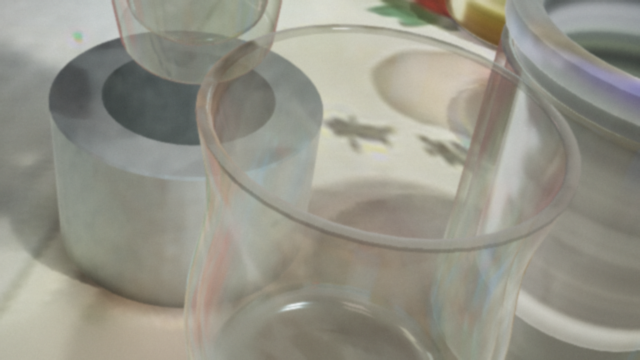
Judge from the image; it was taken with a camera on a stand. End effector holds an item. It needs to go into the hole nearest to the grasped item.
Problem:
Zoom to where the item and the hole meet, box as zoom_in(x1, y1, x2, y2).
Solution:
zoom_in(10, 0, 370, 360)
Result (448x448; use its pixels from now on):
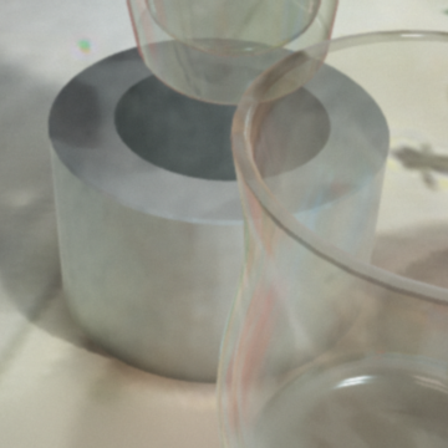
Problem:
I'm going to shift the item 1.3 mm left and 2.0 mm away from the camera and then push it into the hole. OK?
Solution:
Not yet. That move goes the wrong way. Swing the item's top 2° right and 13° away from the camera, pivoting on its bottom. Move the item 1.3 mm left and 2.0 mm towards the camera. Then guide it straight in.
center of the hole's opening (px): [224, 117]
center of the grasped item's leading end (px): [234, 41]
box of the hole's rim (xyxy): [114, 64, 330, 180]
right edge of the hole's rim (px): [330, 123]
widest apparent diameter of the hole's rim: 216 px
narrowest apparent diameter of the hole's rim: 116 px
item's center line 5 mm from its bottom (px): [233, 22]
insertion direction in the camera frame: [-0.13, 0.78, 0.61]
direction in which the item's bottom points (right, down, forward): [-0.11, 0.62, 0.78]
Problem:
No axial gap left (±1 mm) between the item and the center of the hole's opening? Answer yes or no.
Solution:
no
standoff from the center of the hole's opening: 17.0 mm
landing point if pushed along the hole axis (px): [230, 113]
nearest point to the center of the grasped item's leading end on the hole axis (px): [227, 46]
